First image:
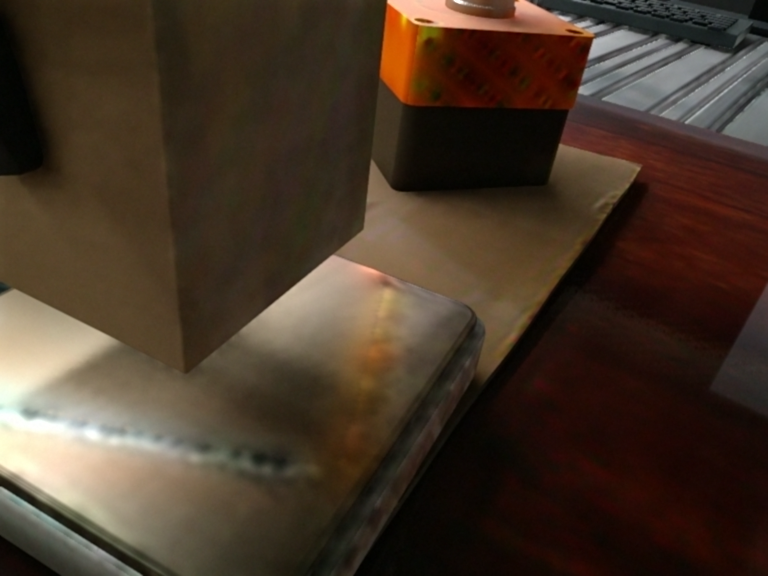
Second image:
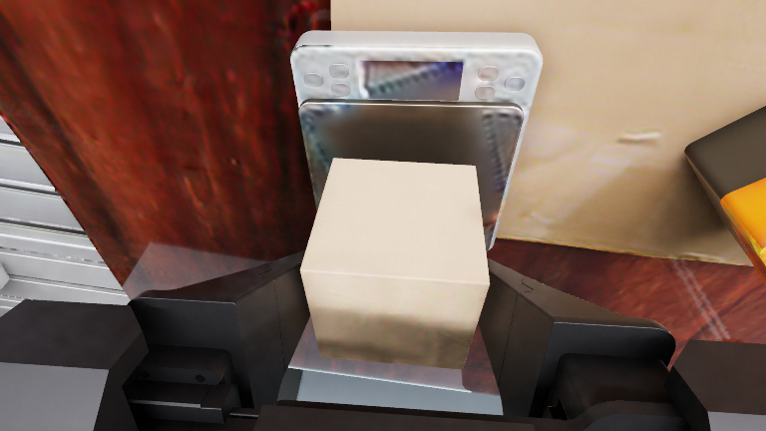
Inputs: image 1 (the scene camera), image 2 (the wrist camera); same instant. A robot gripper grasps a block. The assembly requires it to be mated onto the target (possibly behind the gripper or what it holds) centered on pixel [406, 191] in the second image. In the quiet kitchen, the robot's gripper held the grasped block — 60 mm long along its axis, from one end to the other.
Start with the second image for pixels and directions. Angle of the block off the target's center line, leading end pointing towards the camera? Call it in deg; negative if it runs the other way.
-0.4

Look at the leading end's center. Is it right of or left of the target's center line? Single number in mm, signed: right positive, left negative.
-2

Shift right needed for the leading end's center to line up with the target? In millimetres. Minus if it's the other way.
2

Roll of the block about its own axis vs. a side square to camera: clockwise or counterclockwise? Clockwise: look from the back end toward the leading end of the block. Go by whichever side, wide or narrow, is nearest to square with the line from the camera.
counterclockwise

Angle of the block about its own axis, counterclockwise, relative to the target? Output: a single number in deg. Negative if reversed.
-0.9

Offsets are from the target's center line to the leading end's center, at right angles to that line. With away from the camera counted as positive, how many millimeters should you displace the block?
7 mm

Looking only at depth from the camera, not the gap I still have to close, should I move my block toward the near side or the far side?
Toward the far side.
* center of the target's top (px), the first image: (210, 336)
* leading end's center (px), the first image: (174, 241)
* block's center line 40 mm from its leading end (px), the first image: (156, 47)
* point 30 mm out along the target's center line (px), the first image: (207, 222)
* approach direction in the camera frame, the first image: [-0.12, 0.82, 0.56]
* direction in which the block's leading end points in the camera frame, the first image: [-0.11, 0.81, 0.57]
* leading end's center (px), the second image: (401, 212)
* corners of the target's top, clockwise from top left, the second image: (295, 101), (528, 106), (488, 256), (322, 249)
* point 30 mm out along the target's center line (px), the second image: (404, 233)
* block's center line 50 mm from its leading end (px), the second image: (393, 304)
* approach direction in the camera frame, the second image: [0.07, -0.70, 0.71]
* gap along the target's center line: 24 mm
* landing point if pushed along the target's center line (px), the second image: (403, 180)
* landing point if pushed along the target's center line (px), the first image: (180, 329)

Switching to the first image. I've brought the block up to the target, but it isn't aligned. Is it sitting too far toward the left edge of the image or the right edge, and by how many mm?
The left edge, 7 mm

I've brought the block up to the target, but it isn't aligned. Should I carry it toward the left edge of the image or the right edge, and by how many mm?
The right edge, 7 mm

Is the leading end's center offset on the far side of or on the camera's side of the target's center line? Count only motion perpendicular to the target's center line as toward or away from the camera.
far side

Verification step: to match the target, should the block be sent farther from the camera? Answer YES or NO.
NO
